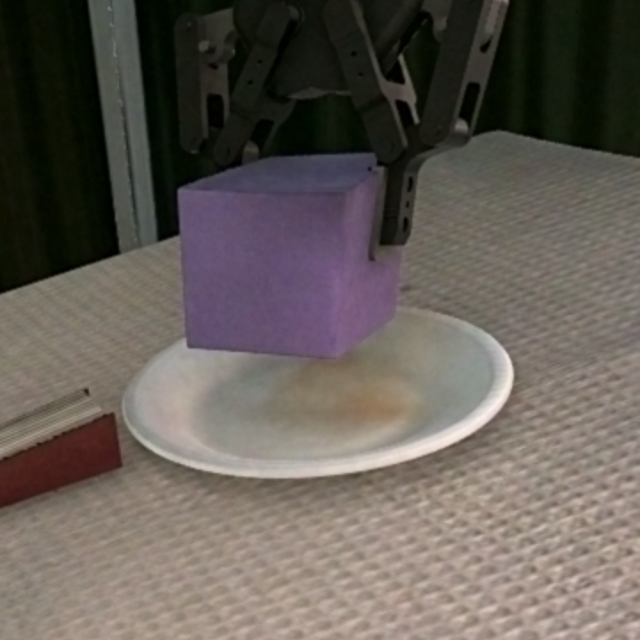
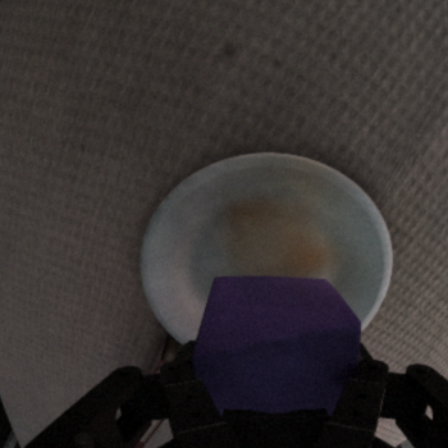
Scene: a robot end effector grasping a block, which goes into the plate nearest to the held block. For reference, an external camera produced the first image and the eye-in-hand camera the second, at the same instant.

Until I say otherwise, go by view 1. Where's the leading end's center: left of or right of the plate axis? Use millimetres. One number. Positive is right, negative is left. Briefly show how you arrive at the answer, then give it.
Leading end at [292, 332], plate at [302, 379]
Gap along the axis ≈ 28.7 mm
Pushed straight in, it lands at [295, 389]
Its miss has a component of 7.6 px left
Scale that way ≈ 2.24 px/mm
Offset = 7.6 / 2.24 = 3.4 mm
Final answer: -3.4
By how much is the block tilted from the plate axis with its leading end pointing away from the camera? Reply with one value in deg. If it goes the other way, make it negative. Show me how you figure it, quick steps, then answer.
Leading end at [292, 332]
50 mm back along its center line: [292, 221]
If it were straight, that would be at [287, 225]
The difference has a component of 4.2 px away from the camera
At about 0.81 px/mm, that's 4.2 / 0.81 = 5.2 mm
Its back end leans asin(5.2 / 50) = 6° that way, so its leading end points toward the camera
Final answer: -6
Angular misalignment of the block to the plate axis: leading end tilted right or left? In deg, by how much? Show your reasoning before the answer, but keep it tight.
Leading end at [292, 332]
50 mm back along its center line: [292, 221]
If it were straight, that would be at [287, 225]
The difference has a component of 5.0 px right
At about 2.44 px/mm, that's 5.0 / 2.44 = 2.0 mm
Its back end leans asin(2.0 / 50) = 2° that way, so its leading end points left
Final answer: 2 degrees left
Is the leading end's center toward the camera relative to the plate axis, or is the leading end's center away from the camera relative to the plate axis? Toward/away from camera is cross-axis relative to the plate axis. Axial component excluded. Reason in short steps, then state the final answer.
View 1: leading end at [292, 332], plate at [302, 379]
View 2: leading end at [268, 326], plate at [264, 286]
Let g be the gap along the axis, d the offset away from view 1's camera, and s the offset to the right in view 1
s ≈ -3.4 mm
In view 1 it looks 21.2 mm out along the axis: 0.89 g + 0.45 d = 21.2
In view 2 it looks 24.4 mm out along the axis: 0.56 g - 0.74 d - 0.38 s = 24.4
Solving: g = 28.6 mm, d = -9.5 mm
Final answer: toward
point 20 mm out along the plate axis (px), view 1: [300, 340]
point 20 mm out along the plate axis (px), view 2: [265, 304]
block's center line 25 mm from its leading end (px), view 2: [269, 352]
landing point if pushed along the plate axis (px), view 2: [266, 298]
